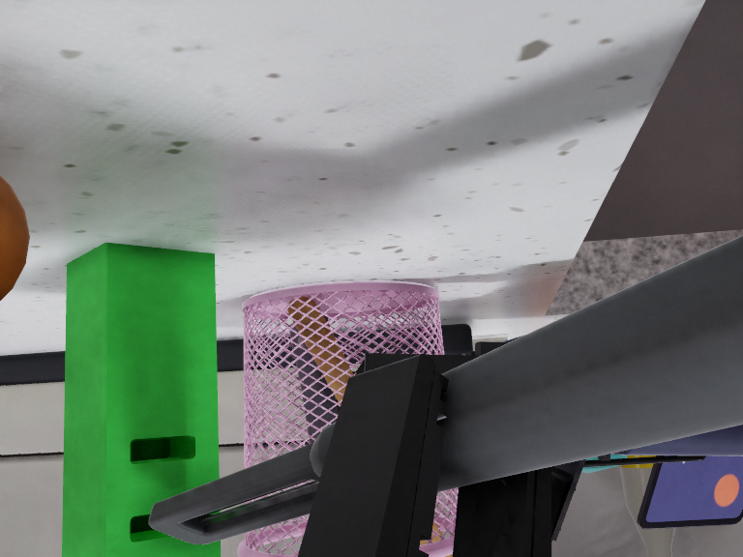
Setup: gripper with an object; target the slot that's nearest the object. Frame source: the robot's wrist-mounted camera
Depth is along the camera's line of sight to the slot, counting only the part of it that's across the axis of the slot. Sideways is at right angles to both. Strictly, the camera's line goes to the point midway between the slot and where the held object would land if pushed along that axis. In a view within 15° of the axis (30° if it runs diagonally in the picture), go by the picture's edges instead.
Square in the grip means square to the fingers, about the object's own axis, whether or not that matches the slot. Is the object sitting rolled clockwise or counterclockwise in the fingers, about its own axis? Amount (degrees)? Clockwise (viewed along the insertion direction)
1 degree counterclockwise
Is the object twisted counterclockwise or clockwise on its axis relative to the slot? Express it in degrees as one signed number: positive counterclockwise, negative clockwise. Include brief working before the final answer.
Across its leading end, its midline runs from (170, 537) to (176, 516)
Matched to the slot, that would run from (174, 537) to (171, 515)
So it's rolled about 26° clockwise
=> -26
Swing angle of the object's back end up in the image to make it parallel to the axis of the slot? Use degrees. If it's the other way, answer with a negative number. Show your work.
Leading end at (173, 526)
50 mm back along its center line: (316, 478)
If it were straight, that would be at (296, 548)
The difference has a component of 73.6 px up in the image
At about 5.65 px/mm, that's 73.6 / 5.65 = 13.0 mm
Its back end leans asin(13.0 / 50) = 15° that way, so its leading end points down in the image
=> -15
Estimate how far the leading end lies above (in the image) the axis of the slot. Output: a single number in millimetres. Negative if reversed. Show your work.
Leading end at (173, 526), slot at (164, 524)
Gap along the axis ≈ 4.9 mm
Pushed straight in, it lands at (163, 524)
Its miss has a component of 0.3 px down in the image
Scale that way ≈ 4.53 px/mm
Offset = 0.3 / 4.53 = 0.1 mm
=> -0.1
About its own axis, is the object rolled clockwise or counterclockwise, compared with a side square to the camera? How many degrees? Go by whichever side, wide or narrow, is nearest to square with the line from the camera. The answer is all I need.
34 degrees clockwise
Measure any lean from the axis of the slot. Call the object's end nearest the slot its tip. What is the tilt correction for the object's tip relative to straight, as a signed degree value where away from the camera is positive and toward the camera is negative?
+3°
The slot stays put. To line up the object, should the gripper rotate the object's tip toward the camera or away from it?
Rotate the tip 3° away from the camera.
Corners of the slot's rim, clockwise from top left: (130, 517), (196, 507), (196, 531), (130, 543)
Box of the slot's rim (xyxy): [130, 507, 196, 543]
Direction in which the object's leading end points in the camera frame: [-0.71, 0.39, 0.59]
